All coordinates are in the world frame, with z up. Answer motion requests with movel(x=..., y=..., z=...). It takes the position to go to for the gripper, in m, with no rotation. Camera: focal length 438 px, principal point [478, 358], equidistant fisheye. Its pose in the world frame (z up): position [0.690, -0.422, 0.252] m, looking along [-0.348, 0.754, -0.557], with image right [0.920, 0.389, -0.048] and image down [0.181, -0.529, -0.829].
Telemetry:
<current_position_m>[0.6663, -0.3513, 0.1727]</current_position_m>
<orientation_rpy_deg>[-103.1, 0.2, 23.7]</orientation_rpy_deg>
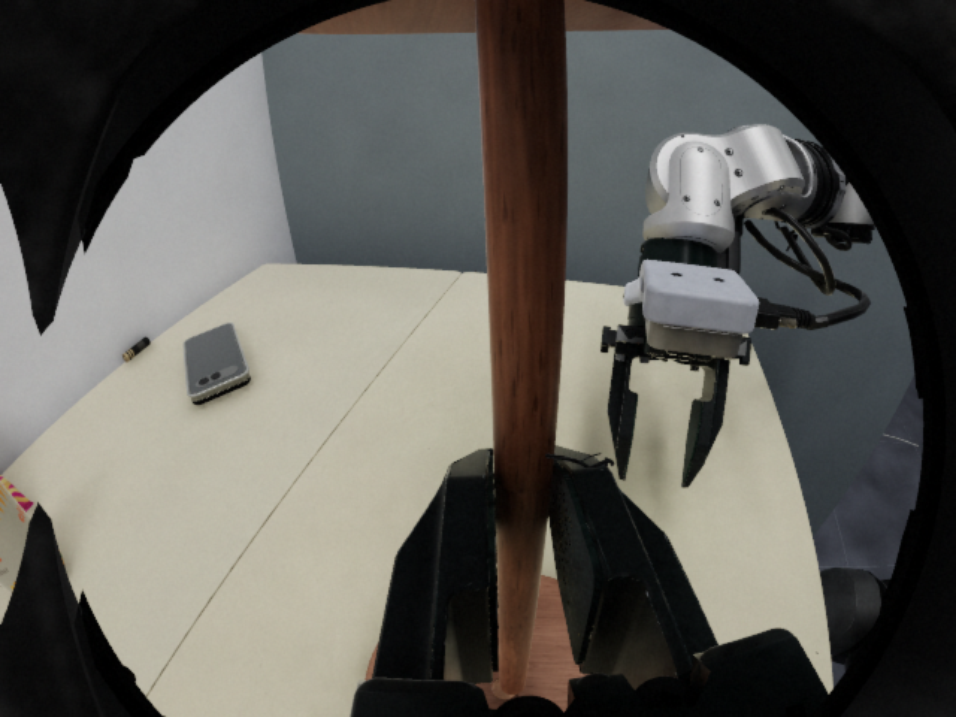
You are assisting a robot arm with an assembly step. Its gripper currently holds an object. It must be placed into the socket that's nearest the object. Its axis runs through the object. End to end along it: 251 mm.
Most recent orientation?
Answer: [-103.1, 0.2, 23.7]

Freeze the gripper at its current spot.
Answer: movel(x=0.6663, y=-0.3513, z=0.1727)
